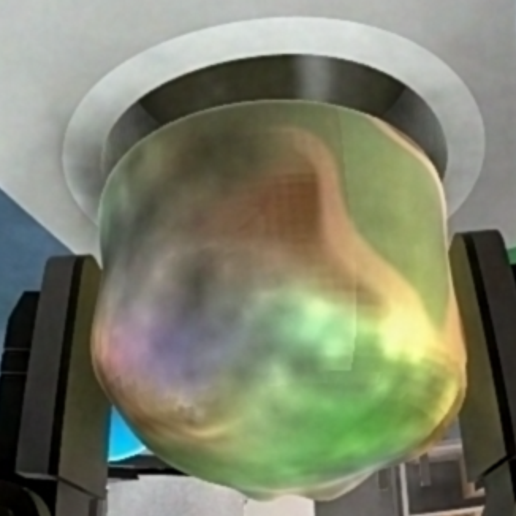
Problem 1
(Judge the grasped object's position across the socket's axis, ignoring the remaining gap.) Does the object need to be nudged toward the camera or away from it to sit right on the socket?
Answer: Toward it
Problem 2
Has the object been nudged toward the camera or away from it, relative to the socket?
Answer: Away from it
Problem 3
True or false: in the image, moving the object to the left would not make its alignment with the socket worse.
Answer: False
